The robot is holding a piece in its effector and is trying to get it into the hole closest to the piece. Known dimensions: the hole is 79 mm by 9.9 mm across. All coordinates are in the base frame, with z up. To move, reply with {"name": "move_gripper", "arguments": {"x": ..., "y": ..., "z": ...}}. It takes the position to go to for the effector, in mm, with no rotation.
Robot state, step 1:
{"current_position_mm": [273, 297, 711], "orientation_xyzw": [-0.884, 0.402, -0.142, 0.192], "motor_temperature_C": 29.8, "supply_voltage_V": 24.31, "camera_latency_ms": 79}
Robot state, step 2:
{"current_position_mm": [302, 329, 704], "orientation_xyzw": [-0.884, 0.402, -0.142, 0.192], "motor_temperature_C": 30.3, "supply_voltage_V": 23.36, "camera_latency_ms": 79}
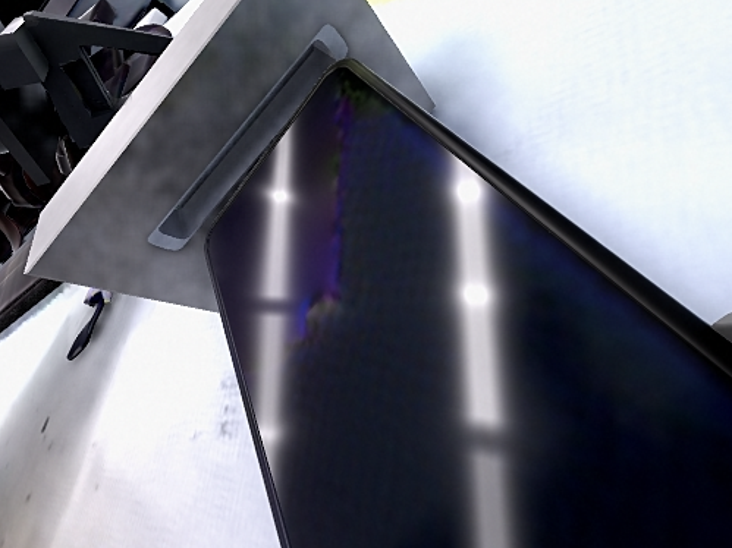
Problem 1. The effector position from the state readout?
[302, 329, 704]
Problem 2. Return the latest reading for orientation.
[-0.884, 0.402, -0.142, 0.192]
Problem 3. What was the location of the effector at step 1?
[273, 297, 711]
